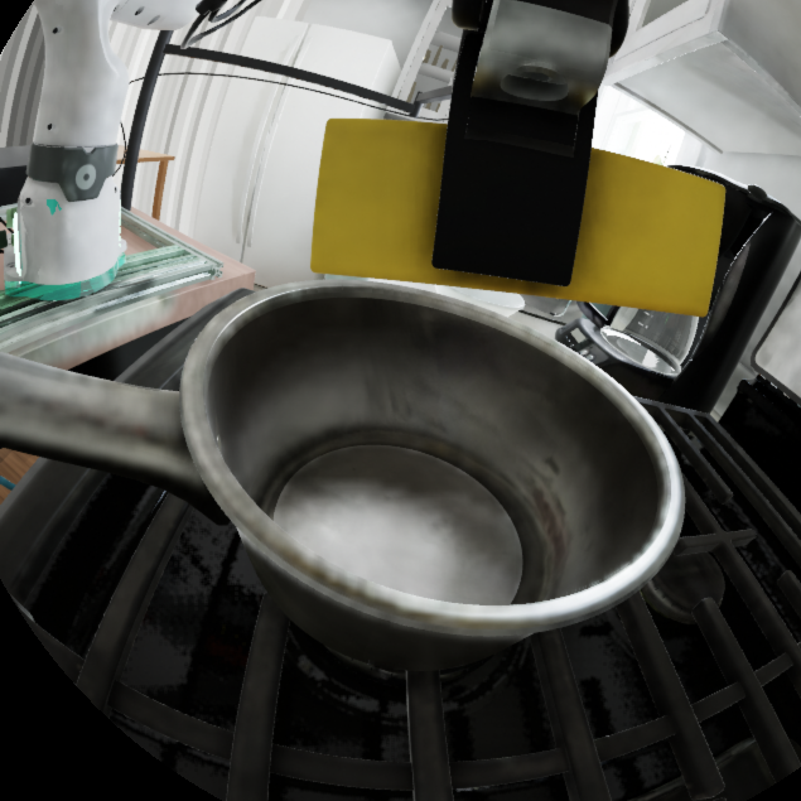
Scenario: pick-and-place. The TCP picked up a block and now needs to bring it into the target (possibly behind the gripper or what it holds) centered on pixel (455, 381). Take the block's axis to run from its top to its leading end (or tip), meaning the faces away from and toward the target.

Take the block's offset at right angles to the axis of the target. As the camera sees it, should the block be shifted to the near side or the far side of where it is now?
the far side
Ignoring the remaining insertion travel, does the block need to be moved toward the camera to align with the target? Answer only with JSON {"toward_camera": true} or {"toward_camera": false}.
{"toward_camera": false}
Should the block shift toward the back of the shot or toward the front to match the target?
Toward the back
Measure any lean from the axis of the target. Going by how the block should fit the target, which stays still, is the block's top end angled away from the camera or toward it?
The top end is angled 5 degrees away from the camera.
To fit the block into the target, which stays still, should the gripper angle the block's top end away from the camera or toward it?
Angle the top end 5 degrees toward the camera.
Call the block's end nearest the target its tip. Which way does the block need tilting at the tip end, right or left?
Left
